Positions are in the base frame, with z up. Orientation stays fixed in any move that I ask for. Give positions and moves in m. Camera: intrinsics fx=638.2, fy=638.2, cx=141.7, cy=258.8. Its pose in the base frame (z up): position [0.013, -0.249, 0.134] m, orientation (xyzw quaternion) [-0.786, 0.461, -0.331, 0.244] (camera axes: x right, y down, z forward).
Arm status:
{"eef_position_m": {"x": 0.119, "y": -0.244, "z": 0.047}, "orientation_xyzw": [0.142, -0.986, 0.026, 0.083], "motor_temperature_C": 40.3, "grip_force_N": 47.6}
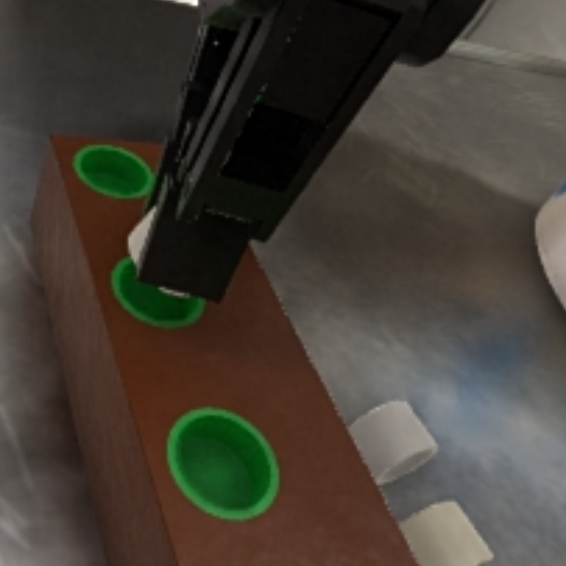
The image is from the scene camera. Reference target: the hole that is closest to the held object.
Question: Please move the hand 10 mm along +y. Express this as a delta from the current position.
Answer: {"x": 0.000, "y": 0.010, "z": 0.000}
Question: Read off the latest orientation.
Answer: [0.142, -0.986, 0.026, 0.083]
